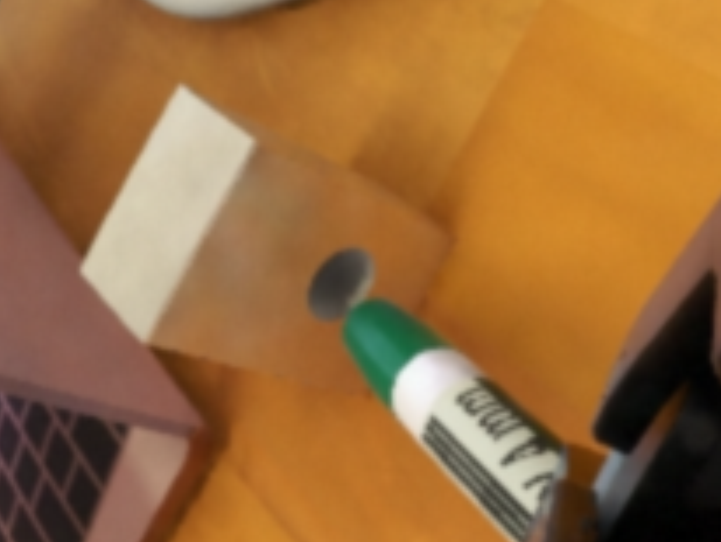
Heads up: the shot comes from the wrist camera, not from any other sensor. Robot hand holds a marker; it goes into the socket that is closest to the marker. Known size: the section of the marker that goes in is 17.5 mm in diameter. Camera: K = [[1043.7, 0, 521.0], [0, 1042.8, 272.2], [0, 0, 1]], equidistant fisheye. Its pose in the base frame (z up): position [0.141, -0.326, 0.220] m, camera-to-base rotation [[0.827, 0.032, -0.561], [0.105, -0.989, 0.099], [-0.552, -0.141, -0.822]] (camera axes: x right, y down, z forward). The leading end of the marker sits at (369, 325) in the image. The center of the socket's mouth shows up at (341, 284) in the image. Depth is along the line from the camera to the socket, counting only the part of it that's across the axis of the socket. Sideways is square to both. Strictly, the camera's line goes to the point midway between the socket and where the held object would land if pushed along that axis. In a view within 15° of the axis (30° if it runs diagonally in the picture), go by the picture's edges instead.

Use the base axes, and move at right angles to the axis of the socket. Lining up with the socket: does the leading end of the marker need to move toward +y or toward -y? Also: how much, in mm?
3.0 mm +y
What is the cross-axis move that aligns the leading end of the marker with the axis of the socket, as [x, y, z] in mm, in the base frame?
[1.5, 3.0, 0.5]
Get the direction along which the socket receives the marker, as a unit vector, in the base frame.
[-0.90, 0.45, 0.00]
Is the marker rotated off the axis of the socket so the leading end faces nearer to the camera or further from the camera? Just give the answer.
further
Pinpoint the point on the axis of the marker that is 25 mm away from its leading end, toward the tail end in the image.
(414, 373)
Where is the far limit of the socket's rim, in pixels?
(362, 301)
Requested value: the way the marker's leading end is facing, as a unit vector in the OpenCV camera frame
[-0.47, -0.33, 0.82]
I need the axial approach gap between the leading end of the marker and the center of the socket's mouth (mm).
12.0
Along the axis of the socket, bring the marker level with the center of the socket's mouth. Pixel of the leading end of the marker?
(336, 298)
